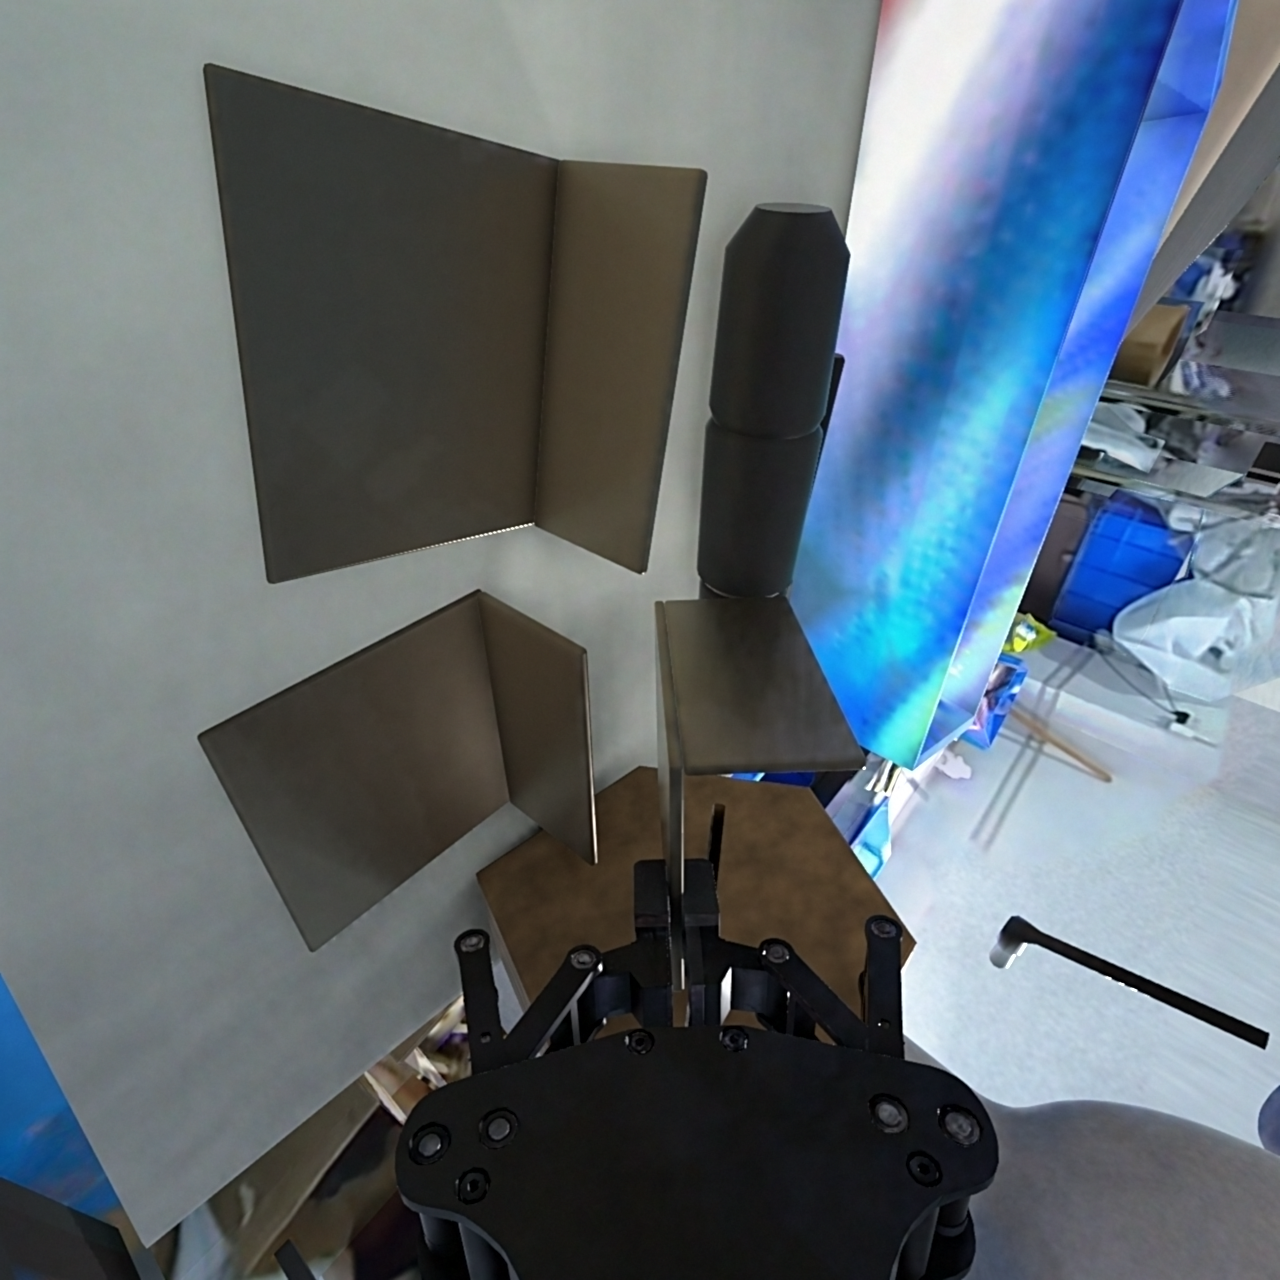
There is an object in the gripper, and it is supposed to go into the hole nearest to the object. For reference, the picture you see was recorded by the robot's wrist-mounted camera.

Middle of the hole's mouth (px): [707, 908]
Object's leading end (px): [668, 870]
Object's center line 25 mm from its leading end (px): [667, 805]
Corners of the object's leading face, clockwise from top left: [658, 785], [666, 785], [683, 989], [671, 990]
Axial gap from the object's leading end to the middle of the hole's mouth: 16.6 mm
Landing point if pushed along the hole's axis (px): [668, 901]

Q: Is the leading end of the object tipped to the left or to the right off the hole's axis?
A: Right

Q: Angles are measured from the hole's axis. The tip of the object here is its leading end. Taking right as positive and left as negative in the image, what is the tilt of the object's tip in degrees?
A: 2°

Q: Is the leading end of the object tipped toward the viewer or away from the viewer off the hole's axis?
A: Toward

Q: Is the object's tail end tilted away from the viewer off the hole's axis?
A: Yes

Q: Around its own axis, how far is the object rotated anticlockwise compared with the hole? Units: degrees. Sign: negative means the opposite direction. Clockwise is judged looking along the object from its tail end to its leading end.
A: 12

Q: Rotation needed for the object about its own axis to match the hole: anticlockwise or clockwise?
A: Clockwise

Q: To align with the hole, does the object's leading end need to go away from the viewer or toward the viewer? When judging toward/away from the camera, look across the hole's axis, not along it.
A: Toward

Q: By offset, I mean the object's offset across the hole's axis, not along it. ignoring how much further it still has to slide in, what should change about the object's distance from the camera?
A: make it closer
